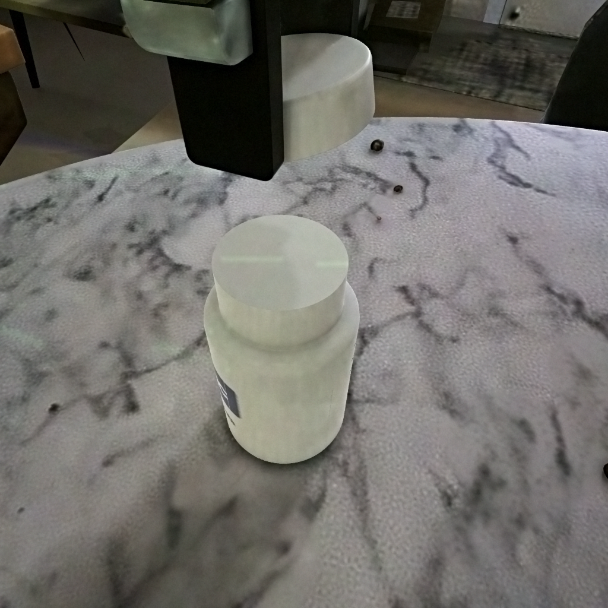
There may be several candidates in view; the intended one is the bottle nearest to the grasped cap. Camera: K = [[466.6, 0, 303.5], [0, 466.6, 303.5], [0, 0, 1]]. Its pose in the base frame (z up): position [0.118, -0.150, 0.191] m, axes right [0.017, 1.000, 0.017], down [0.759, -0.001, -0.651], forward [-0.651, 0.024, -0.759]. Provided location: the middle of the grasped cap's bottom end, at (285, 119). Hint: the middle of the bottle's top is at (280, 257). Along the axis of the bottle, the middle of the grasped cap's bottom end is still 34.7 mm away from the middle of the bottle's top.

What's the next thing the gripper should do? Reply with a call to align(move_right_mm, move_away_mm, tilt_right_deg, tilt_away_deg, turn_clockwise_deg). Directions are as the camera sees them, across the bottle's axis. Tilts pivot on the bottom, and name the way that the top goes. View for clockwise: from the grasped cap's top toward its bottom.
align(-2.1, -16.1, 9, -4, 0)

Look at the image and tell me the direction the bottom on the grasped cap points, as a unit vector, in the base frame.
[0.07, 0.16, -0.98]

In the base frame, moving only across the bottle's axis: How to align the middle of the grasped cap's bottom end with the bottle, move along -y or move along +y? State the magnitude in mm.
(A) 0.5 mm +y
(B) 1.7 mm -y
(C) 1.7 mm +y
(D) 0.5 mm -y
B

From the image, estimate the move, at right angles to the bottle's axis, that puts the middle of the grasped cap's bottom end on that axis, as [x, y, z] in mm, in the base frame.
[16.2, -1.7, 0.0]
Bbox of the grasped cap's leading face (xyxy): [198, 82, 375, 166]
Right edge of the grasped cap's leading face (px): (374, 104)
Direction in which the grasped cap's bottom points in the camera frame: [0.15, 0.69, 0.71]
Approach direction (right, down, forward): [-0.02, 0.65, 0.76]
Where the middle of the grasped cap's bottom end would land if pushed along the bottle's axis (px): (286, 222)
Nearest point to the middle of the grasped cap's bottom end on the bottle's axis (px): (277, 153)
